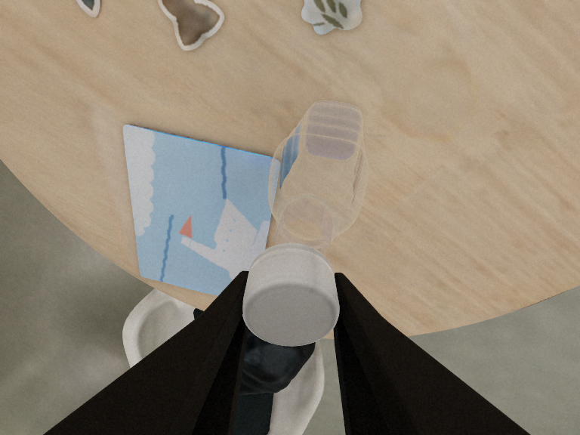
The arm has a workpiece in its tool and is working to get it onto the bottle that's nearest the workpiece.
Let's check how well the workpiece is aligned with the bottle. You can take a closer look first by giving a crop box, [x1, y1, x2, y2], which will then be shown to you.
[220, 170, 390, 340]
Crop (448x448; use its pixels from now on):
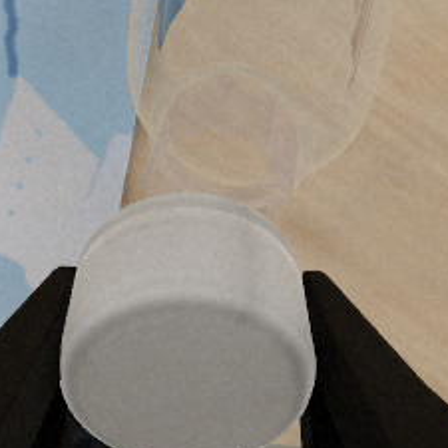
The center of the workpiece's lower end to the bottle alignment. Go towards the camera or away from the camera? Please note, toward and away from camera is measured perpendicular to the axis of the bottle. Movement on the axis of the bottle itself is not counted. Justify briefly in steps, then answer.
Leading end at x=188, y=272, bottle at x=214, y=187
Gap along the axis ≈ 24.9 mm
Pushed straight on, it lands at x=215, y=178
Its miss has a component of 9.4 px towards the camera
Scale that way ≈ 4.64 px/mm
Offset = 9.4 / 4.64 = 2.0 mm
So: Away
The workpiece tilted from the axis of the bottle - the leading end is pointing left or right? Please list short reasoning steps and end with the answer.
Leading end at x=188, y=272
20 mm back along its center line: x=186, y=380
If it were straight, that would be at x=158, y=378
The difference has a component of 26.9 px right
At about 8.0 px/mm, that's 26.9 / 8.0 = 3.4 mm
Its back end leans asin(3.4 / 20) = 10° that way, so its leading end points left
So: Left
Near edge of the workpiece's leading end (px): x=211, y=187
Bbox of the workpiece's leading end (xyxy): [82, 185, 295, 348]
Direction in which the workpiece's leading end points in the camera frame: [0.02, -0.51, 0.86]
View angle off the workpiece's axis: 42°
